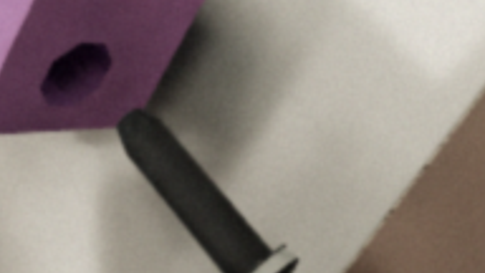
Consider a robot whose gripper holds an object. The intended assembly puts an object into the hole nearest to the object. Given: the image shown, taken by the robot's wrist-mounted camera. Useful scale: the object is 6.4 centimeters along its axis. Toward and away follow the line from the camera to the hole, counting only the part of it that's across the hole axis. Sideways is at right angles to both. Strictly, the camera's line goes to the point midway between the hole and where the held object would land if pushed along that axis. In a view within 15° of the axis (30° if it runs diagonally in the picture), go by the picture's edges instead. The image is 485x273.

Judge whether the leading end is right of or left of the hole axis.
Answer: right
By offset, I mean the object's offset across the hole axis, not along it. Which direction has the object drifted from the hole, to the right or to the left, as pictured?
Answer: It has drifted to the right.
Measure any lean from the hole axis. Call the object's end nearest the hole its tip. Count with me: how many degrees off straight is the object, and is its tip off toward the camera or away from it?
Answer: 13 degrees, toward the camera.
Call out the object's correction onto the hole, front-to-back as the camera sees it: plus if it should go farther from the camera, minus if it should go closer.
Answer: -1.7 mm
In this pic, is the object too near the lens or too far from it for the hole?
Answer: Too far
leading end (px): (127, 118)
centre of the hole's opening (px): (77, 75)
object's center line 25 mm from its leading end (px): (235, 248)
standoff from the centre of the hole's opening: 11.3 mm
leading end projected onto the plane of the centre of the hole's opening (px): (88, 73)
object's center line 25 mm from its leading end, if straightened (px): (231, 237)
